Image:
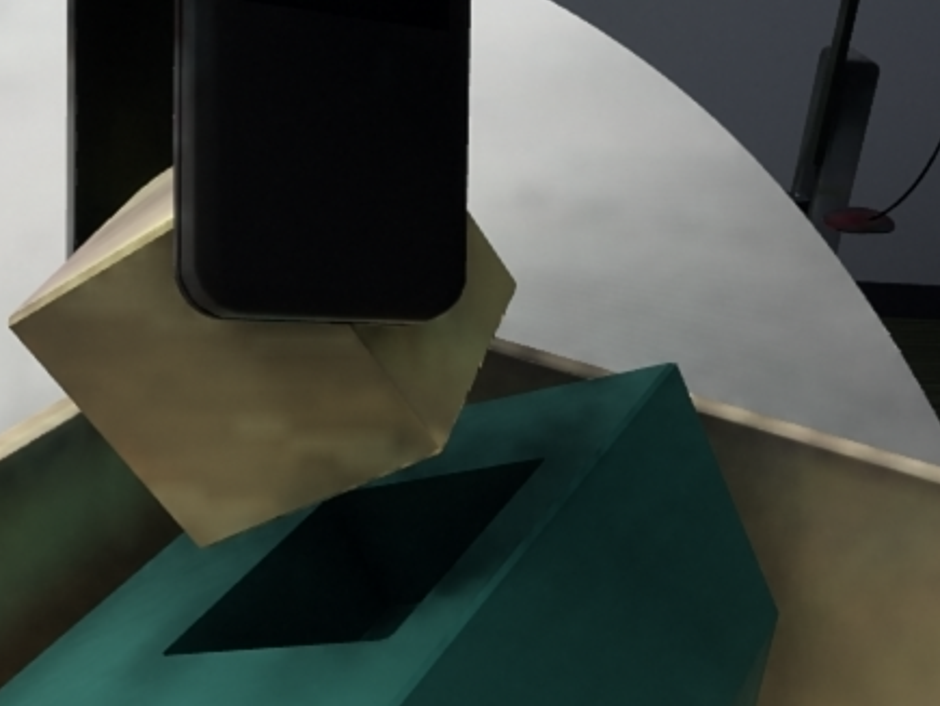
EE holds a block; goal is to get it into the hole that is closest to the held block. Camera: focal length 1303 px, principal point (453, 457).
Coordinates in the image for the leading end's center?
(365, 415)
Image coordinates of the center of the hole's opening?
(355, 555)
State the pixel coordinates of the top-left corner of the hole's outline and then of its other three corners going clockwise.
(158, 656), (331, 493), (547, 456), (388, 639)
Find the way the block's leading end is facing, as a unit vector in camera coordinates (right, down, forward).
[0.55, 0.74, 0.38]
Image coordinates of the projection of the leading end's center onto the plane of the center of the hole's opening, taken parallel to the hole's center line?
(429, 541)
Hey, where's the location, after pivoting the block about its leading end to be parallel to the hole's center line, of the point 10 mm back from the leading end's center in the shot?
(319, 323)
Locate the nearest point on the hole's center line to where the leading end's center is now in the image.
(291, 434)
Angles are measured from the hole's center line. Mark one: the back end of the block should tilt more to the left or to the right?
right
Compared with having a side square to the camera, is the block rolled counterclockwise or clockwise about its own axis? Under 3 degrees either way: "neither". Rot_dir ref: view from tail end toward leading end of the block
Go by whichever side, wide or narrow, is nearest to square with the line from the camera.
Clockwise
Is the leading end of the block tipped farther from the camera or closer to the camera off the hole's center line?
Farther
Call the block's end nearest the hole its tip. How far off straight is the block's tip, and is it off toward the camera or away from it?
3°, away from the camera
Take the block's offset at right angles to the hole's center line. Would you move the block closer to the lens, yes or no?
No
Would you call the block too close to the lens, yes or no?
Yes
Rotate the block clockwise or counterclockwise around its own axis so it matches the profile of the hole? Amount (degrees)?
11 degrees clockwise
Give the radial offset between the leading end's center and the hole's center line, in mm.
10
